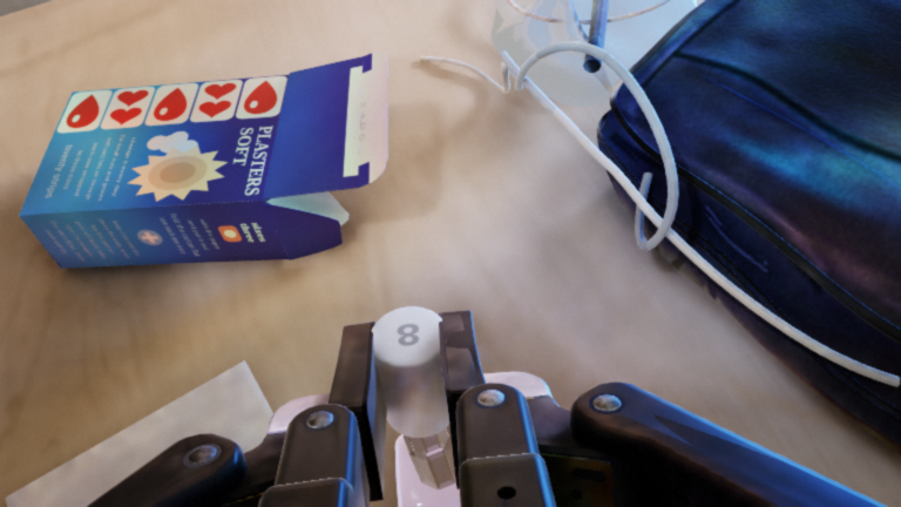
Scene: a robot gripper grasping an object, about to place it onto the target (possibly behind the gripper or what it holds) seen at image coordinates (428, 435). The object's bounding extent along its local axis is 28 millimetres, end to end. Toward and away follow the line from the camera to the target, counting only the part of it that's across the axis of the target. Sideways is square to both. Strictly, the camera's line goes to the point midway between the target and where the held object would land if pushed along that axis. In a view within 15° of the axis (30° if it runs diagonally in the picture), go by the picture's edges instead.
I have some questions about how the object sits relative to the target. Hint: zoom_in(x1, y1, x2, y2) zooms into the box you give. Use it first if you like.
zoom_in(280, 290, 480, 490)
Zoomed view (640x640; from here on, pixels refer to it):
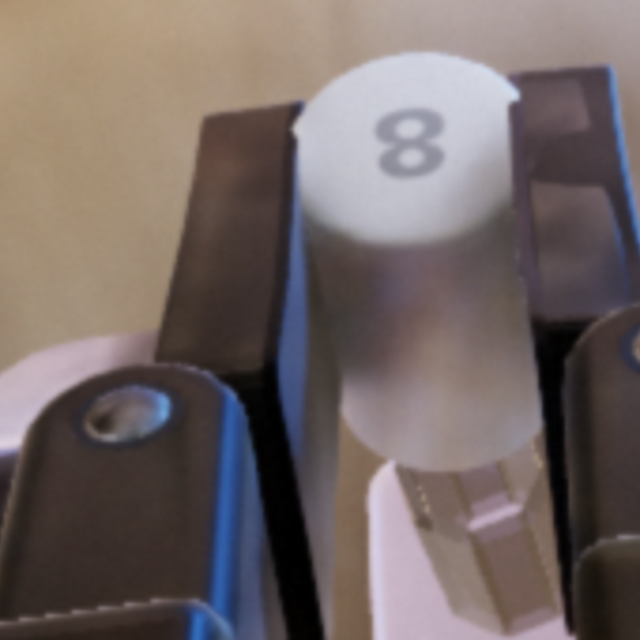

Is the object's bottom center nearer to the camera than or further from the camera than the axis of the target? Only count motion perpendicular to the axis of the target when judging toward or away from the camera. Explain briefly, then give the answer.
Bottom at (451, 370), target at (475, 465)
Gap along the axis ≈ 15.8 mm
Pushed straight on, it lands at (479, 446)
Its miss has a component of 17.3 px further from the camera
Scale that way ≈ 11.6 px/mm
Offset = 17.3 / 11.6 = 1.5 mm
Final answer: further

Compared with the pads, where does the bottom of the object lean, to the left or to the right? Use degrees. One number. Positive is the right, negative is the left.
0

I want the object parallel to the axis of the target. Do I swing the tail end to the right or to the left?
left

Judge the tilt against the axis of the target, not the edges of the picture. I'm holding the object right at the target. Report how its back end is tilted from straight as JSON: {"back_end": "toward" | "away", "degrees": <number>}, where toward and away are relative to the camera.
{"back_end": "away", "degrees": 10}
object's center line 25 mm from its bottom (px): (414, 166)
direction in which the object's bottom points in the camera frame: [0.07, 0.71, 0.70]
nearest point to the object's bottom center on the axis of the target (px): (447, 391)
